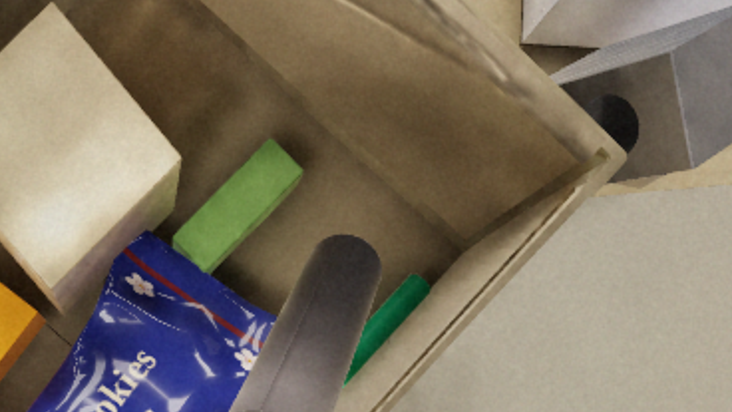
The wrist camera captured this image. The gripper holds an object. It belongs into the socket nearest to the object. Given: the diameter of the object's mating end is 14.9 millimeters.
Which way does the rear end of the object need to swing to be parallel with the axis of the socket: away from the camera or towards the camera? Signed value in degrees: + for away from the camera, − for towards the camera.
29

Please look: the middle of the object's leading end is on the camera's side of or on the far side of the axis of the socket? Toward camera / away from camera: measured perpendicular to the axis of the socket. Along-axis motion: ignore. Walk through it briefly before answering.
Leading end at [344, 268], socket at [608, 127]
Gap along the axis ≈ 100.2 mm
Pushed straight in, it lands at [630, 100]
Its miss has a component of 32.0 px towards the camera
Scale that way ≈ 3.85 px/mm
Offset = 32.0 / 3.85 = 8.3 mm
=> camera's side
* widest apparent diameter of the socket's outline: 66 px
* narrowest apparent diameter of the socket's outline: 60 px
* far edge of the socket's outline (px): [582, 142]
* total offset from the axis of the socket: 8.9 mm
